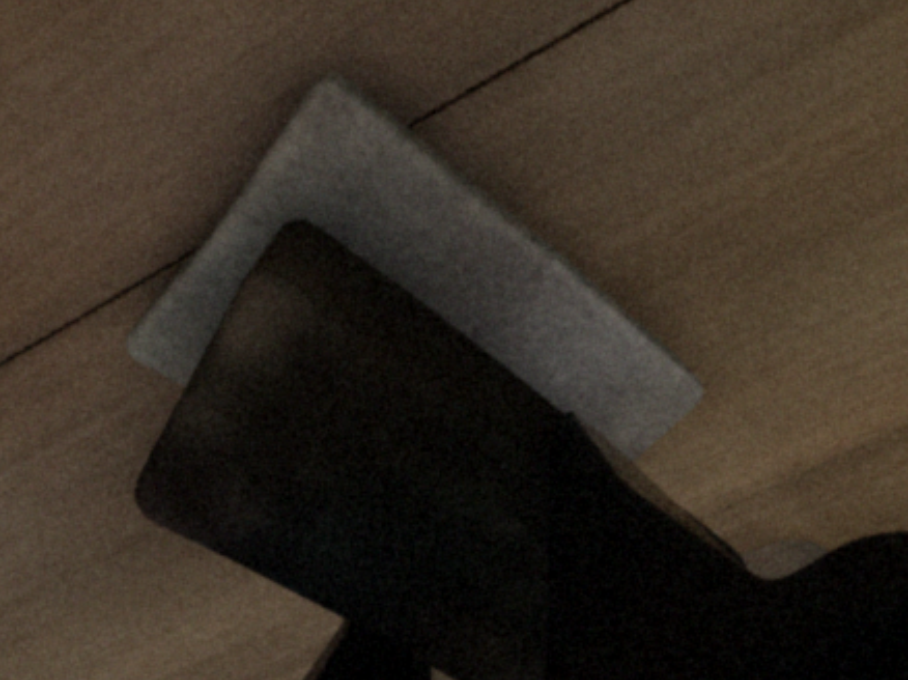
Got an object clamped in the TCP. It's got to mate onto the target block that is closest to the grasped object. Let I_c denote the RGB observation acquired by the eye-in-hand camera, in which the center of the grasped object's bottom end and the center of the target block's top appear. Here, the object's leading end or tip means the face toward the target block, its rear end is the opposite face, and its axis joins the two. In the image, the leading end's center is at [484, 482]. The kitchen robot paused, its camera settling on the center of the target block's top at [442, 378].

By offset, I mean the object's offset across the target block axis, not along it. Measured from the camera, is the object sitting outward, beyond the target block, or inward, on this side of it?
Outward
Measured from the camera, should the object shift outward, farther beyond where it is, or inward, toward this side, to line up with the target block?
Inward
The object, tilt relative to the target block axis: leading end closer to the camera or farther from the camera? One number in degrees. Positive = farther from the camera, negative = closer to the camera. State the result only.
+3
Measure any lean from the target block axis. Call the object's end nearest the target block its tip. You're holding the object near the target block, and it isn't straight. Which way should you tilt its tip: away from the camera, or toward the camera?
toward
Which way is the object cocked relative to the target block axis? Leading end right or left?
Right
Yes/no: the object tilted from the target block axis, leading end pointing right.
Yes
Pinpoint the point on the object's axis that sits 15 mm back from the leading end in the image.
[491, 540]
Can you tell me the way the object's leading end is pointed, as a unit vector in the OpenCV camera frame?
[0.00, -0.41, 0.91]
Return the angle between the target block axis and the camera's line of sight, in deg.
37
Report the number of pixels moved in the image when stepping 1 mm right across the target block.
4.5
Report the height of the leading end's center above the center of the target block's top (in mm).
13.8
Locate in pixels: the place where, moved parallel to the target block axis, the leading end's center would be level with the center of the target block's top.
[474, 438]
